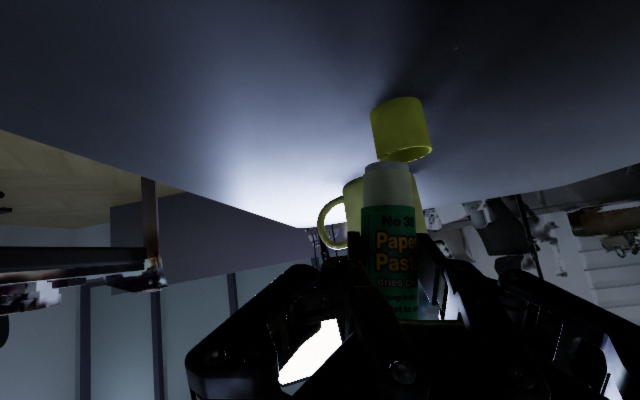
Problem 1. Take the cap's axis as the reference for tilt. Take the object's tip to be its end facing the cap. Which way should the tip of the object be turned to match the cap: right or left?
Left

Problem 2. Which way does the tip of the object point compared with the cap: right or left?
Right

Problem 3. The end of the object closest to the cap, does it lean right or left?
It leans right.

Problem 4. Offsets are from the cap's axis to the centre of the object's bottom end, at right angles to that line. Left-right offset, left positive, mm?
11.0 mm

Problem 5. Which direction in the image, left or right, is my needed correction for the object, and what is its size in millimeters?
Right, 11.0 mm
